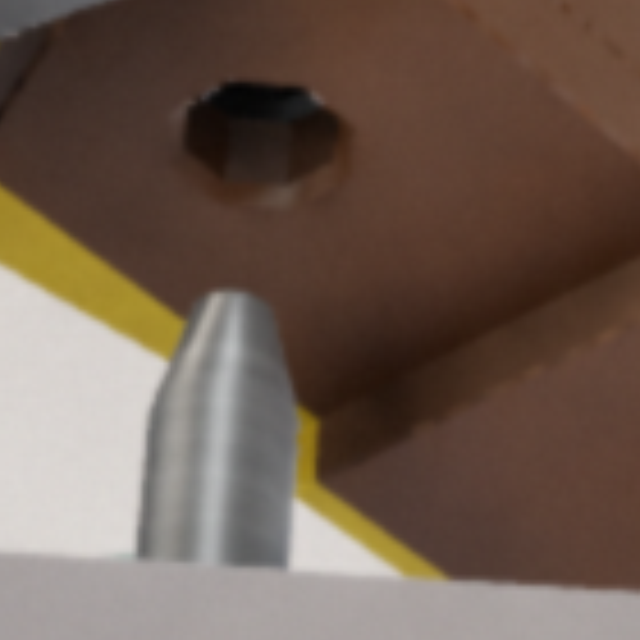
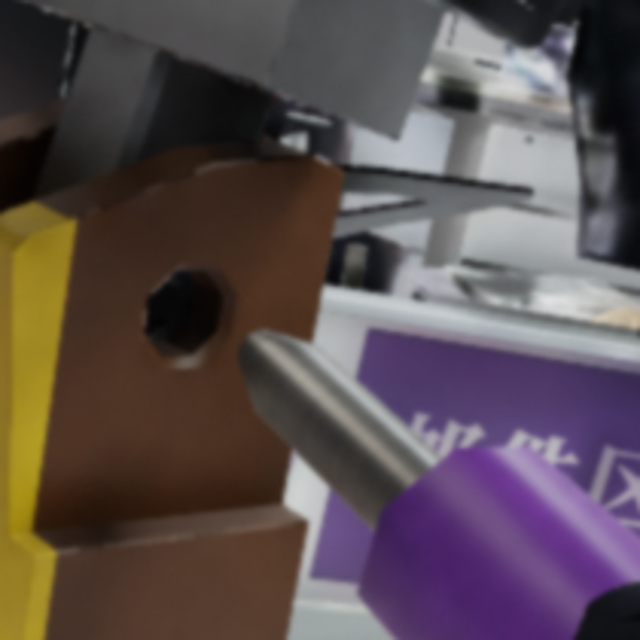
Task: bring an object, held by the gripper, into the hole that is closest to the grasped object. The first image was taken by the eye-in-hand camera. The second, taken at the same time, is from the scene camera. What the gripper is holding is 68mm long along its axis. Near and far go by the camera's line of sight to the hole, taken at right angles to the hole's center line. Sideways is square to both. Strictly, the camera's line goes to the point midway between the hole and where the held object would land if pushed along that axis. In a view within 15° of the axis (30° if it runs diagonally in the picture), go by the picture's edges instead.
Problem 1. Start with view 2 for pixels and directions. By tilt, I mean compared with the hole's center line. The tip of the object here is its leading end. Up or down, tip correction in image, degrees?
Down 10°
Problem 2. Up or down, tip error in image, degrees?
Up 10°
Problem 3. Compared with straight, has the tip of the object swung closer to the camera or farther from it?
farther
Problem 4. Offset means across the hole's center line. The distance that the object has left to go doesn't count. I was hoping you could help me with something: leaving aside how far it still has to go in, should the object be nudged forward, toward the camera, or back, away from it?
back
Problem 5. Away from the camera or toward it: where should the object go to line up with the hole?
Away from it
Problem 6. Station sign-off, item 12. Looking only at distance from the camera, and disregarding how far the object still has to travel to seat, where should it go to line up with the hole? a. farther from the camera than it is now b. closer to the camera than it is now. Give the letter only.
a
